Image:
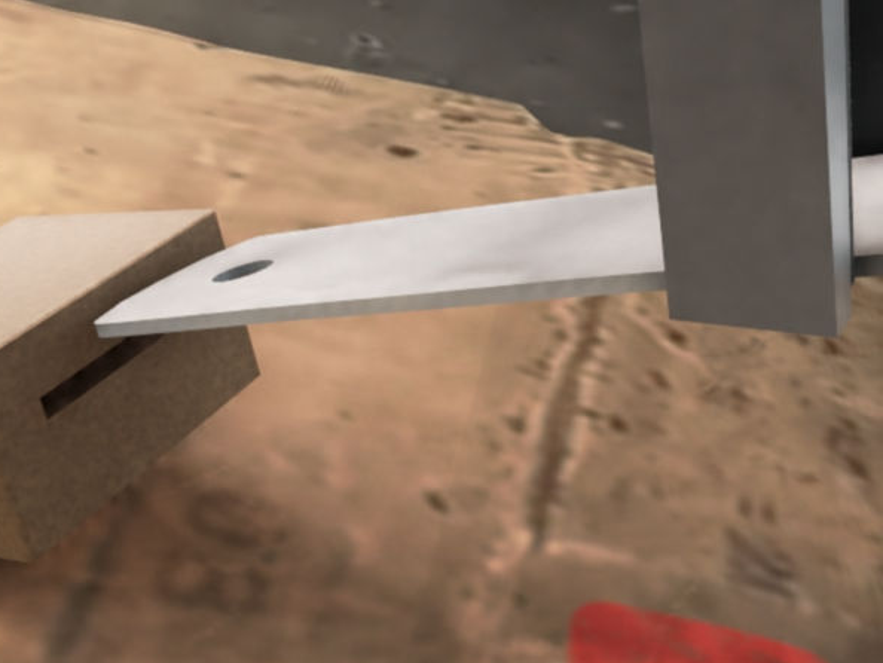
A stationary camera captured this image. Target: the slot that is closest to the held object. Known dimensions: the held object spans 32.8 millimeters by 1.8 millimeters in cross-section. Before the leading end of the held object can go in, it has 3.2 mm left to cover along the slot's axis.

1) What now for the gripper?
Tilt the held object's back end 4 deg toward the bottom of the picture and 6 deg away from the viewer, pivoting on its leading end. Twist it 3 deg anticlockwise, as seen from its back end. Shift the held object 8.4 mm toward the bottom of the picture and 3.2 mm toward the viewer. Then guide it straight in.

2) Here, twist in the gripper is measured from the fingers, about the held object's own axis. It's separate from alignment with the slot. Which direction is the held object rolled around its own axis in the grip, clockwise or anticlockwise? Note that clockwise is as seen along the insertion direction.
Clockwise
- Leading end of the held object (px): [166, 284]
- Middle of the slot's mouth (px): [130, 347]
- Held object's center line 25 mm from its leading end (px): [306, 269]
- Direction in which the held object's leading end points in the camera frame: [-0.75, 0.10, 0.66]
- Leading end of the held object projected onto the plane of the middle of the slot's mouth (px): [148, 284]
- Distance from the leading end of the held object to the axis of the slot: 9.0 mm
